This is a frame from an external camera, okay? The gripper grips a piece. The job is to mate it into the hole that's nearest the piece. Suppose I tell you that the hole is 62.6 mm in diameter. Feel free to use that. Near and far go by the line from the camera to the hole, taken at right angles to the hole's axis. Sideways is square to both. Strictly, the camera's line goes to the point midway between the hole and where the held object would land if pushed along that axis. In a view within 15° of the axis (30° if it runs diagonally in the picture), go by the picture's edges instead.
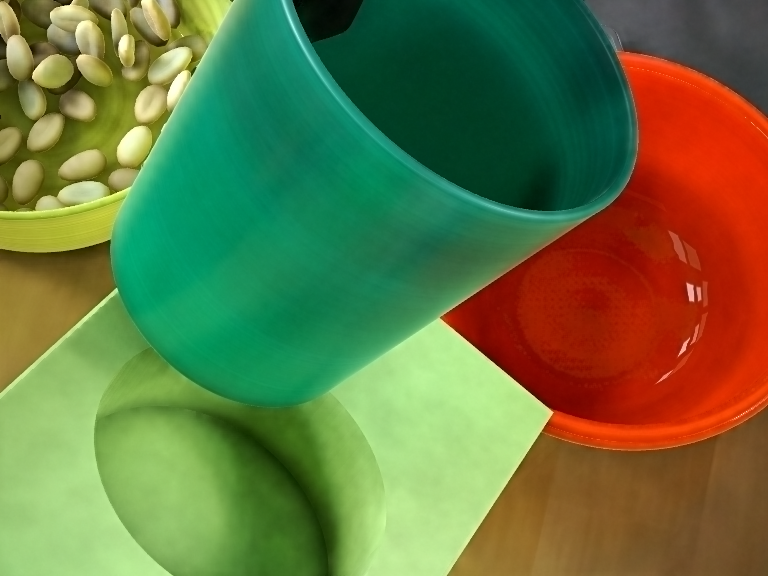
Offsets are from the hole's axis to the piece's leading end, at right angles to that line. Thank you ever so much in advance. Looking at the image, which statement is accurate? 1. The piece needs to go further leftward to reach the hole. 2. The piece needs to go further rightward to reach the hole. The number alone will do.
2
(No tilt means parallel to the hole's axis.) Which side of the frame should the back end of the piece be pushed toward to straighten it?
Left
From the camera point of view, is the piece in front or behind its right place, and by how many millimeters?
Behind, 25.6 mm
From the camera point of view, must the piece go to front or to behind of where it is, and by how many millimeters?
To front, 25.6 mm
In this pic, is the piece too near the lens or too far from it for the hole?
Too far
